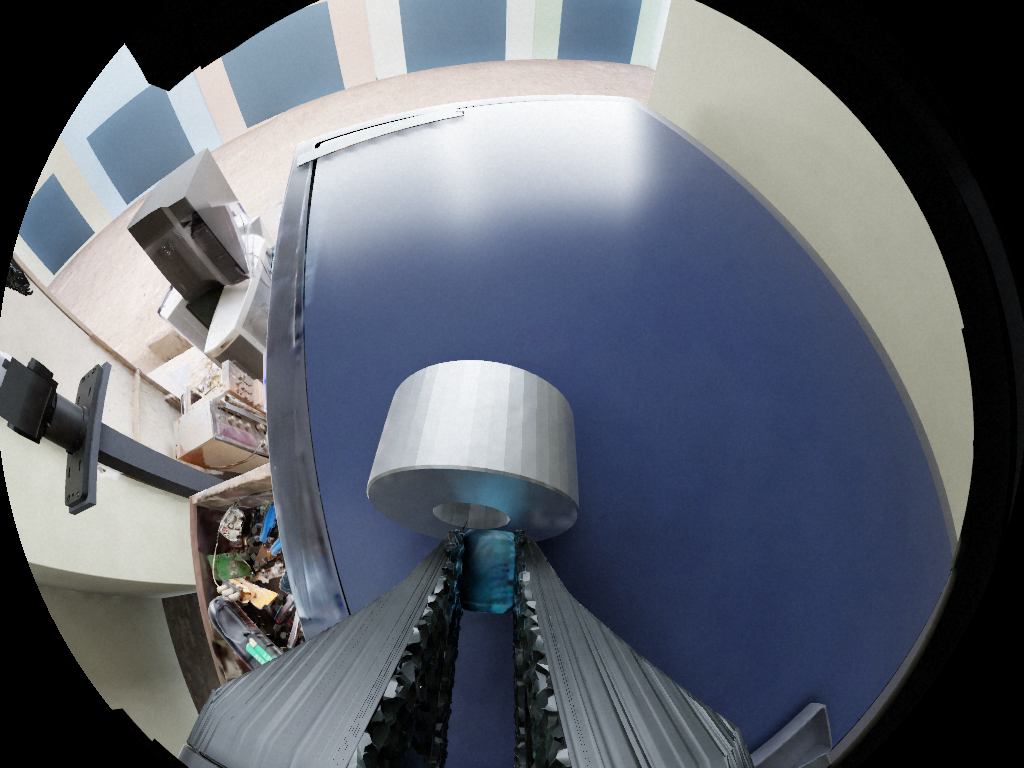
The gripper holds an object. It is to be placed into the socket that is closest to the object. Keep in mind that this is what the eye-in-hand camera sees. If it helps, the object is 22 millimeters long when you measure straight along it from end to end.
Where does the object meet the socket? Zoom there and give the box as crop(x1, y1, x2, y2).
crop(400, 430, 620, 650)
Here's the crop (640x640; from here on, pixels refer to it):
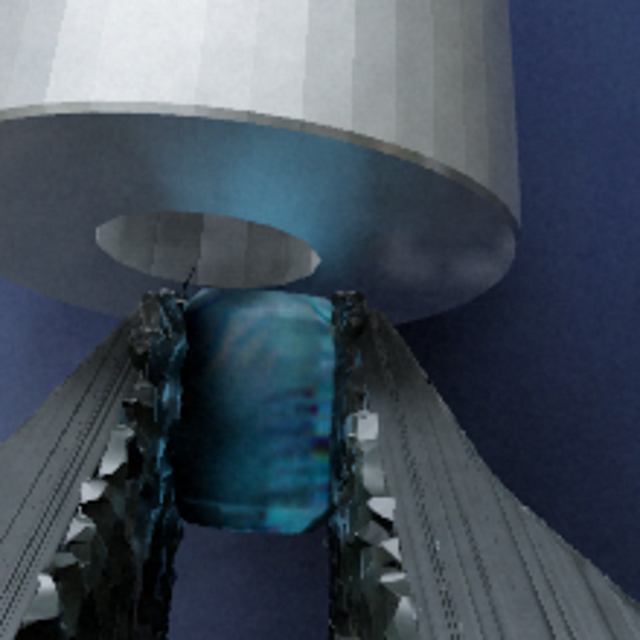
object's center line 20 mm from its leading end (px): (251, 504)
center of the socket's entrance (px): (207, 253)
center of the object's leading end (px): (265, 297)
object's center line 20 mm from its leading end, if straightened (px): (250, 504)
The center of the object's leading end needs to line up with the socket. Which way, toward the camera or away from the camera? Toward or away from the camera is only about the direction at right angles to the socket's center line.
toward
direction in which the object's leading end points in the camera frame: [0.06, -0.87, 0.50]
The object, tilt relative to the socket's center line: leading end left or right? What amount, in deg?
left, 1°
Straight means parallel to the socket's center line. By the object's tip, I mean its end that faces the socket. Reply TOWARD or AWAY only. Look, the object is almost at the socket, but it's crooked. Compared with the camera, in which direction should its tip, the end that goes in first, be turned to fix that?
AWAY
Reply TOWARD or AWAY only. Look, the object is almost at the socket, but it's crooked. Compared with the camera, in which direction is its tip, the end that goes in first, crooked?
TOWARD
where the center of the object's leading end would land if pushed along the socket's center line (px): (267, 270)
